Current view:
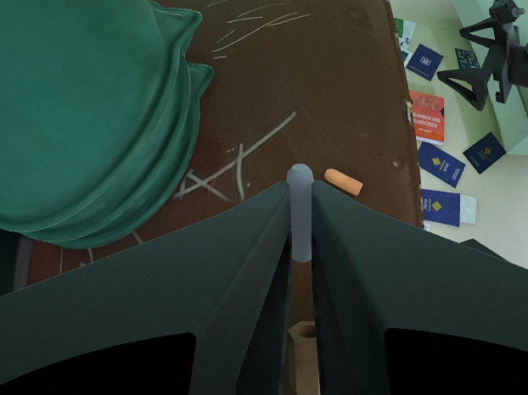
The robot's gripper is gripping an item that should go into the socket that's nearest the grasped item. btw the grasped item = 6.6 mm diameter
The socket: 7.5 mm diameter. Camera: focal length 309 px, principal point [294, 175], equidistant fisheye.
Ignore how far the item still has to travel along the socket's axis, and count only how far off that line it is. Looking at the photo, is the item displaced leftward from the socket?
Yes
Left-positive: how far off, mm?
1.6 mm
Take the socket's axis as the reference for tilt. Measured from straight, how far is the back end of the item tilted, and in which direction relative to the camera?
23°, toward the camera
